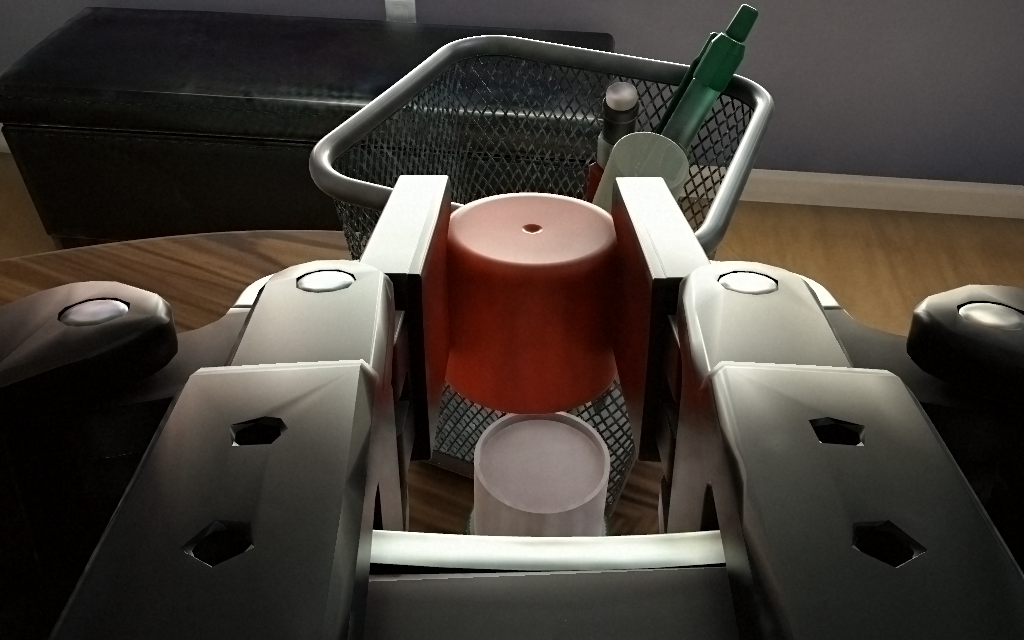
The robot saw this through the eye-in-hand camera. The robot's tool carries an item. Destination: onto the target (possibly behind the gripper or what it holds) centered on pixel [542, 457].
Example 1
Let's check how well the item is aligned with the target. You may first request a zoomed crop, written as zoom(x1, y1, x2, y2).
zoom(190, 130, 700, 640)
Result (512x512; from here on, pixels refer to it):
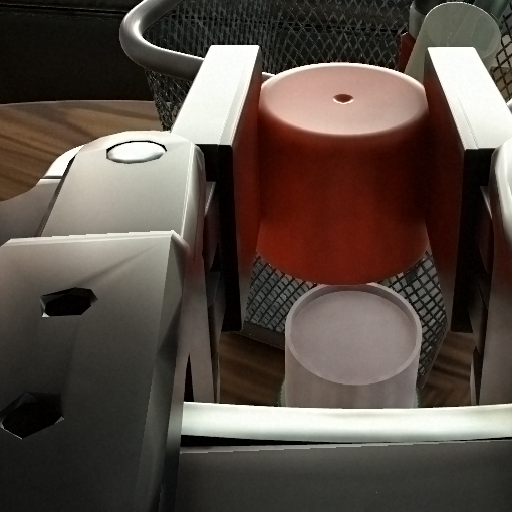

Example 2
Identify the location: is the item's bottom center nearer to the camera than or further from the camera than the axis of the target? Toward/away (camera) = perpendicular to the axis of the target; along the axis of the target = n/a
Nearer

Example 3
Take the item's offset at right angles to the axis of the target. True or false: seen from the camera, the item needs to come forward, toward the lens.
False

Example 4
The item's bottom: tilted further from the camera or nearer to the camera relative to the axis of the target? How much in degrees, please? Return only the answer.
Nearer, 8°

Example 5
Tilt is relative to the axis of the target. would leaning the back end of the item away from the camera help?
no

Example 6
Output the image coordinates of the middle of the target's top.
(353, 328)

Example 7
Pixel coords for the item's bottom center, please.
(339, 231)

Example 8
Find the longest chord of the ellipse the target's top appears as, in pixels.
138 px

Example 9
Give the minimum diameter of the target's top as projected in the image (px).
105 px

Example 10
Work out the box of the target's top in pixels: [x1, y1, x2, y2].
[284, 279, 422, 385]

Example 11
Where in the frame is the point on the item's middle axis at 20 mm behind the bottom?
(343, 108)

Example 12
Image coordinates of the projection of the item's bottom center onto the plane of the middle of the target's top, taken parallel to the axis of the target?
(335, 345)
